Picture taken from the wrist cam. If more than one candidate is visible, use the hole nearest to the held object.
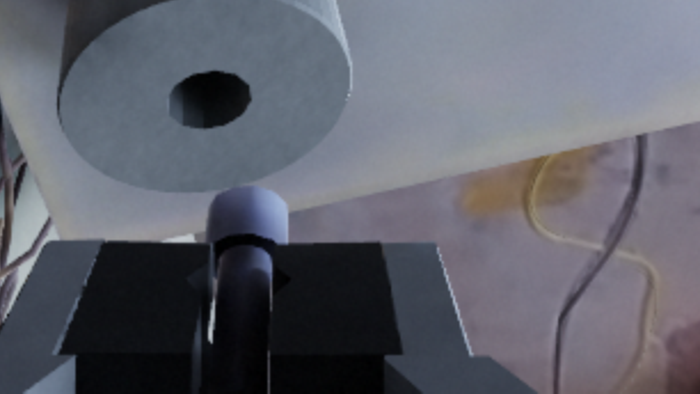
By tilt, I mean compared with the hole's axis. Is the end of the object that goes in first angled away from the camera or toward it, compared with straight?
away
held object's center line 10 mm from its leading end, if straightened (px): (259, 320)
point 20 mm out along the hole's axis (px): (221, 278)
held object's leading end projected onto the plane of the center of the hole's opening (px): (235, 84)
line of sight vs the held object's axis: 55 deg
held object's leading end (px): (248, 212)
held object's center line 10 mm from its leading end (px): (242, 318)
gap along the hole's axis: 0.015 m
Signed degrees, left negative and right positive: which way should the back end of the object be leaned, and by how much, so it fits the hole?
+9°
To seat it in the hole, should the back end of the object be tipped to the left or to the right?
right
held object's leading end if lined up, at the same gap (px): (218, 230)
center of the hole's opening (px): (209, 100)
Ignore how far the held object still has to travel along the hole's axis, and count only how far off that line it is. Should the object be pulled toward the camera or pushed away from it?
pushed
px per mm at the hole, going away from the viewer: 5.8
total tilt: 9 deg
